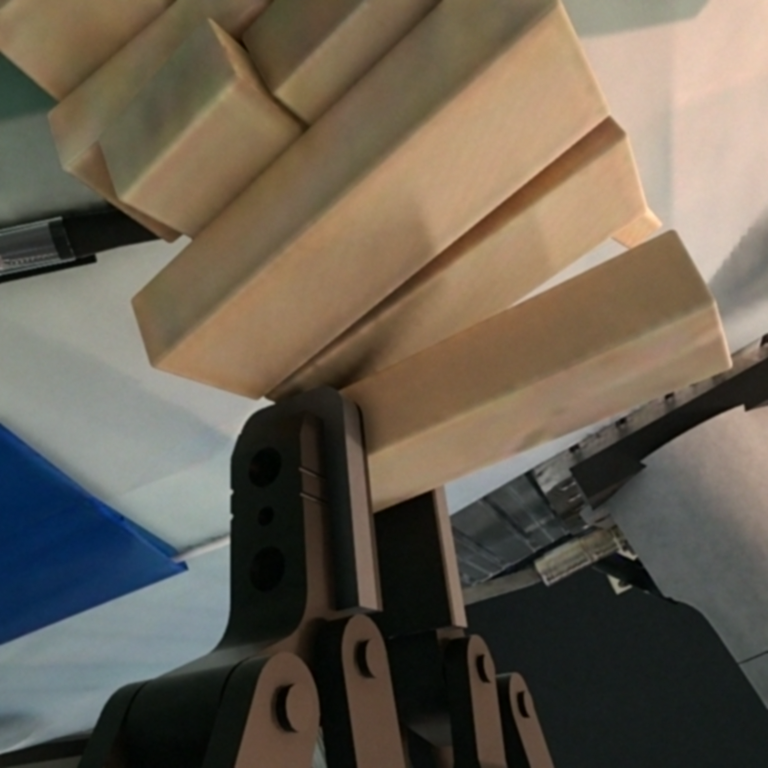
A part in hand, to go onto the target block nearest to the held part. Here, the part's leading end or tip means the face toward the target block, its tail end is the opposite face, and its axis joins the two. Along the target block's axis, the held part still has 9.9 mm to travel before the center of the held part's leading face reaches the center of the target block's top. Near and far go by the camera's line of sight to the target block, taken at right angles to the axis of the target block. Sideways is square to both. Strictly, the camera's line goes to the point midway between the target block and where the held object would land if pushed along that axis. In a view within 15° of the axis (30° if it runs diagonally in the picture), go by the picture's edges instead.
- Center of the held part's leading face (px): (481, 361)
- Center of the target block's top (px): (458, 305)
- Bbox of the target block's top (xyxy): [260, 130, 652, 431]
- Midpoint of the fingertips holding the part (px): (349, 466)
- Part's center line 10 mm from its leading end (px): (496, 408)
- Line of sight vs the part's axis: 60°
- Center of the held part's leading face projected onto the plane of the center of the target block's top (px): (457, 321)
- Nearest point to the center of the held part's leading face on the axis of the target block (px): (483, 346)

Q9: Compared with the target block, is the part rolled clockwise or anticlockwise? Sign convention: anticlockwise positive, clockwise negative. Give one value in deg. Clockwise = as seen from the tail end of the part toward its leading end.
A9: 1

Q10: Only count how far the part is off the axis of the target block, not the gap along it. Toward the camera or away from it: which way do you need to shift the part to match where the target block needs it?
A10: Toward

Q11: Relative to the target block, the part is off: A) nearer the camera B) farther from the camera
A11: B

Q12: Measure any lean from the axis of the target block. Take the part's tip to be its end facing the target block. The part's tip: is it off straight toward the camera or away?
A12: Away, by 5°.

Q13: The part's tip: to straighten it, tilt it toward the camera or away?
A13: Toward, by 5°.

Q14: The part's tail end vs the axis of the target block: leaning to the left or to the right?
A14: Left

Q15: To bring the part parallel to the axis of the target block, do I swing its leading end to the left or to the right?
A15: Left

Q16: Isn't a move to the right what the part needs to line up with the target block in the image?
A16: Yes
